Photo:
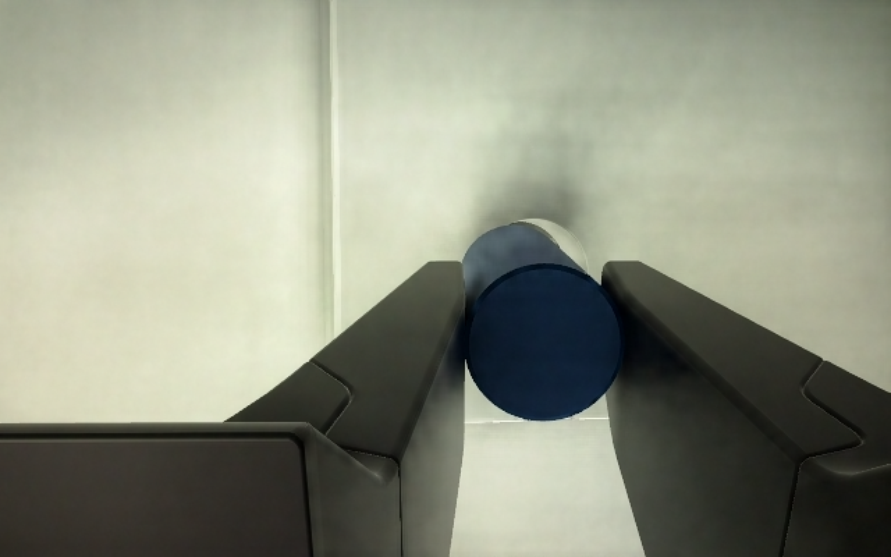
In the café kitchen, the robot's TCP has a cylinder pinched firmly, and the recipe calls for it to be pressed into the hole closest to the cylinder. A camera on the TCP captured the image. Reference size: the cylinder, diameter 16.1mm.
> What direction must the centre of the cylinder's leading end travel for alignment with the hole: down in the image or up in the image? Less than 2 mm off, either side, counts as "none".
none
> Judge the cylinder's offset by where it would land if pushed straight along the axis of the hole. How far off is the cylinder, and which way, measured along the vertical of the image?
0.7 mm toward the bottom
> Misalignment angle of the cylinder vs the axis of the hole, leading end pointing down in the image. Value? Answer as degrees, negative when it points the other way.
-5.8
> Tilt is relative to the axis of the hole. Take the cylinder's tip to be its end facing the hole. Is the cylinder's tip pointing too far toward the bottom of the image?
No
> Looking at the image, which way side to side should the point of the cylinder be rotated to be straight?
Left
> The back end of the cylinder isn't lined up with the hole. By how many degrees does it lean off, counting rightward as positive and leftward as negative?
-7.1°
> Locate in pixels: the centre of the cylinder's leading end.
x=512, y=278
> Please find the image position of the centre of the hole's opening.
x=534, y=272
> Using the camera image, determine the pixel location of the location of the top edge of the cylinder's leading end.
x=513, y=224
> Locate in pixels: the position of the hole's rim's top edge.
x=534, y=218
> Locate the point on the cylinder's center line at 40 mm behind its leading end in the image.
x=536, y=327
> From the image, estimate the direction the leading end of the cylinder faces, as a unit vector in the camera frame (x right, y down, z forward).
[0.00, -0.13, 0.99]
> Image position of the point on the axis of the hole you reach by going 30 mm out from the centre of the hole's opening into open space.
x=584, y=279
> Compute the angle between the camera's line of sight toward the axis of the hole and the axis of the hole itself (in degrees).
12.2°
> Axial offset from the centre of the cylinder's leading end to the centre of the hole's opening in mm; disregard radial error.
Hard to tell when looking along the axis: roughly 1 to 18 mm. A look from the side would settle it.
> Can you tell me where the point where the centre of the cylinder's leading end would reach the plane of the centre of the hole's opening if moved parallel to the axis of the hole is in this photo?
x=505, y=277
